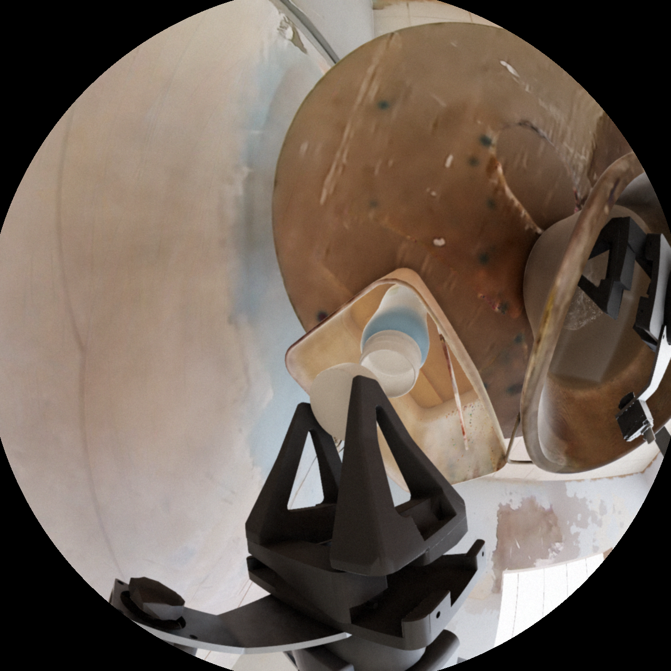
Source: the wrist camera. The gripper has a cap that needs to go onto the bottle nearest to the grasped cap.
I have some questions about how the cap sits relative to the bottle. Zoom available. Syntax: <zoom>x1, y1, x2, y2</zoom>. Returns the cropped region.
<zoom>280, 320, 470, 510</zoom>
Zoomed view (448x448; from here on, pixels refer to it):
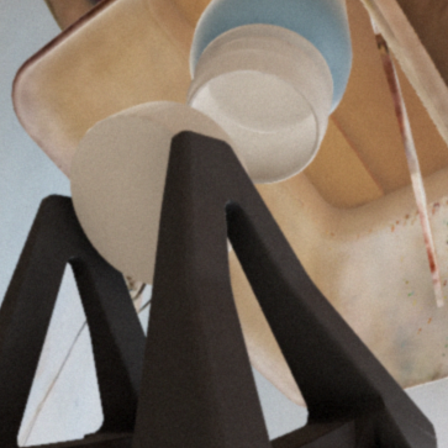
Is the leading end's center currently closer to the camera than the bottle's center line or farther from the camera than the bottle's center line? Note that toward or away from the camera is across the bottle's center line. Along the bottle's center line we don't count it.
farther
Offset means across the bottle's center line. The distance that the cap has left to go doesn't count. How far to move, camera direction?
11.3 mm toward the camera.
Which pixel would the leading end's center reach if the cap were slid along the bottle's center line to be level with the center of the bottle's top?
(189, 147)
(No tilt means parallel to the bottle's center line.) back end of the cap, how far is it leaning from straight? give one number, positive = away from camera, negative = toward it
-11°
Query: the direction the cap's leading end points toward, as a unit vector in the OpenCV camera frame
[0.58, -0.13, 0.80]
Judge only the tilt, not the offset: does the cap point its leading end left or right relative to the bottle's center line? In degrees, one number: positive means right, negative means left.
19
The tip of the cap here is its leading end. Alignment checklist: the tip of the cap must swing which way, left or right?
left
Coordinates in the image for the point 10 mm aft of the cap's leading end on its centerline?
(149, 199)
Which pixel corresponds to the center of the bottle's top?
(251, 130)
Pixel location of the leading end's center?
(172, 184)
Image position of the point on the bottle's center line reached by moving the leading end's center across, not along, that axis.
(240, 169)
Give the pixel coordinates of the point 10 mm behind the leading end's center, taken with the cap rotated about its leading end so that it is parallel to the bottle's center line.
(160, 212)
